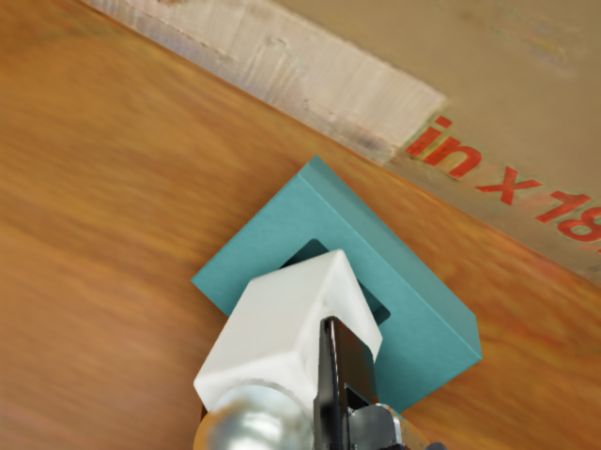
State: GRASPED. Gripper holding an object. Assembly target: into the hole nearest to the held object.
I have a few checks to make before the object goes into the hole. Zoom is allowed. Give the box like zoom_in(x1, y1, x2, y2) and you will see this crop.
zoom_in(120, 120, 450, 450)
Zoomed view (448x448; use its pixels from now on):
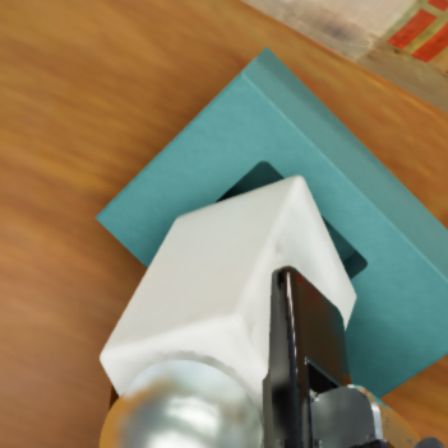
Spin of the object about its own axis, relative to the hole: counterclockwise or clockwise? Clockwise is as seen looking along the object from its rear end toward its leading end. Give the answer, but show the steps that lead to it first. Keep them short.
Across its leading end, its midline runs from (236,194) to (293,315)
Matched to the hole, that would run from (215,206) to (315,305)
So it's rolled about 21° clockwise
Answer: Clockwise
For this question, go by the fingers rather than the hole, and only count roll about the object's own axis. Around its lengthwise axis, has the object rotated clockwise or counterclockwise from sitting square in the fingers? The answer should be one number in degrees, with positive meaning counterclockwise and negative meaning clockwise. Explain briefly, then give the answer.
Across its leading end, its midline runs from (236,194) to (293,315)
Square in the fingers, that would run from (229,197) to (301,313)
So it's rolled about 7° clockwise
Answer: -7
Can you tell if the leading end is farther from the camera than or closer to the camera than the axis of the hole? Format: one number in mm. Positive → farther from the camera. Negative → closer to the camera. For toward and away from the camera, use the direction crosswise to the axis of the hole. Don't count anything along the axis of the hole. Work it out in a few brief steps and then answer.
Leading end at (265,256), hole at (265,255)
Gap along the axis ≈ 0.6 mm
Pushed straight in, it lands at (266,255)
Its miss has a component of 0.4 px closer to the camera
Scale that way ≈ 3.51 px/mm
Offset = 0.4 / 3.51 = 0.1 mm
Answer: -0.1
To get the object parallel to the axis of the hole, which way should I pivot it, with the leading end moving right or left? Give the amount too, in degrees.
Left, 1°
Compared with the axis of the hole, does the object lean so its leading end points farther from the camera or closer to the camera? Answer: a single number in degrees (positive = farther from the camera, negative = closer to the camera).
1
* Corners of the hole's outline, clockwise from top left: (166,246), (263,157), (370,264), (266,343)
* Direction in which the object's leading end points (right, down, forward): [0.23, -0.31, 0.92]
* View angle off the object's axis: 30°
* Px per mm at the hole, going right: 4.1
